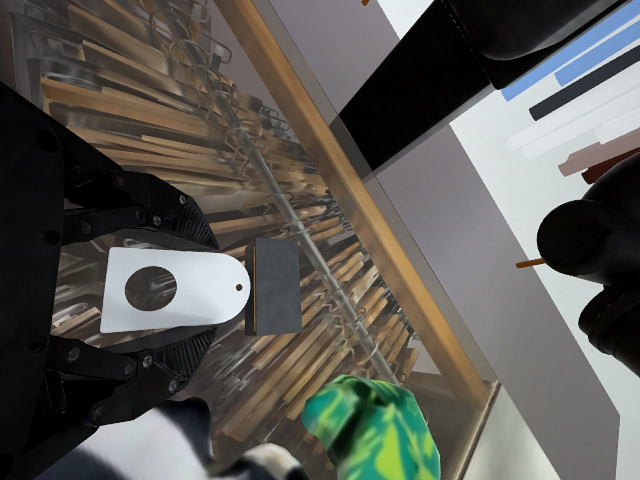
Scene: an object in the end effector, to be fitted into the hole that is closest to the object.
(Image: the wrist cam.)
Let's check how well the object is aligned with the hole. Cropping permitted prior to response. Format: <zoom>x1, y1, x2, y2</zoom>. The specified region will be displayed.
<zoom>20, 180, 290, 450</zoom>
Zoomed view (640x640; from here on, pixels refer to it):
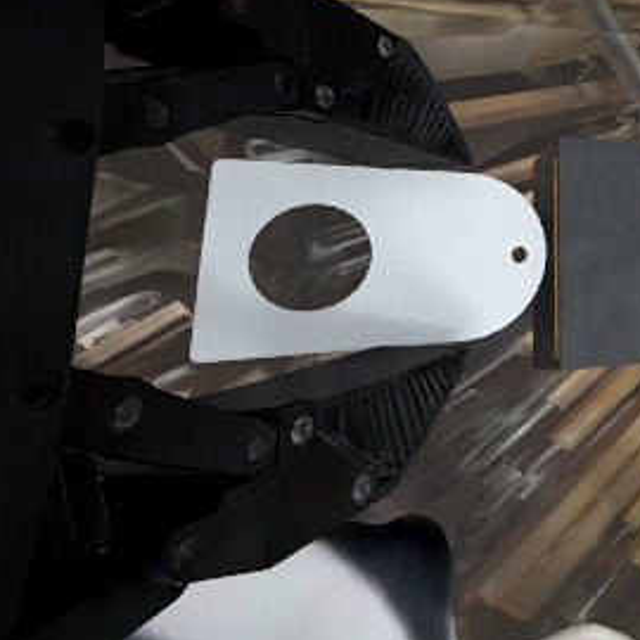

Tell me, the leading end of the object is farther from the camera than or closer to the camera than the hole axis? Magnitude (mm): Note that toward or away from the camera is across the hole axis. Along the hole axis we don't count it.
Unclear from this view: somewhere between 3 mm closer and 7 mm farther. I'd look again from closer, or from another side.

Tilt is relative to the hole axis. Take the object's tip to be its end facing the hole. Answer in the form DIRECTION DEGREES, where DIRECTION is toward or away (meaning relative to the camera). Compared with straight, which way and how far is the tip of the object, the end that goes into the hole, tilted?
away 4

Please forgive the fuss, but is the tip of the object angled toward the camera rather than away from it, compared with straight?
No

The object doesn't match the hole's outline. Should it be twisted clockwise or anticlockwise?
anticlockwise

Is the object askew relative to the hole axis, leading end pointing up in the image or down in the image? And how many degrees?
0 degrees

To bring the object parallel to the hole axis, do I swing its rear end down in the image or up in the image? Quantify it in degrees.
0 degrees
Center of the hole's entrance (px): (555, 253)
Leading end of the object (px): (545, 254)
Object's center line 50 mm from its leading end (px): (373, 256)
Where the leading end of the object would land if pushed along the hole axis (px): (552, 254)
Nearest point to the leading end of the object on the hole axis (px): (548, 253)
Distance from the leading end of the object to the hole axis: 3 mm
